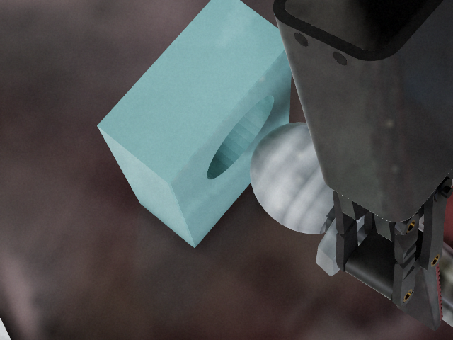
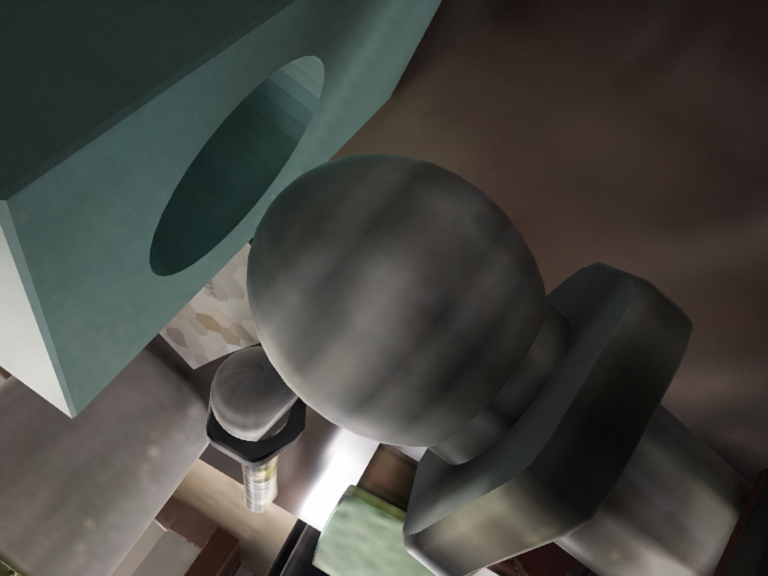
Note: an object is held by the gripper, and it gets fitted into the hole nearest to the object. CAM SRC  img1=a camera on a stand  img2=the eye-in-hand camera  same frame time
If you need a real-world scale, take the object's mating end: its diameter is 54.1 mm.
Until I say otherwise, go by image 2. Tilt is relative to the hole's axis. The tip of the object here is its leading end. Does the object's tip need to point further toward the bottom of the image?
Yes

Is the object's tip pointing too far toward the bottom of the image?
No

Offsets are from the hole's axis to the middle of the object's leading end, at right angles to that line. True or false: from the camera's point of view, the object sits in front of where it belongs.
True

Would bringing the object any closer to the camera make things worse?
Yes

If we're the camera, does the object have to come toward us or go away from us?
away from us
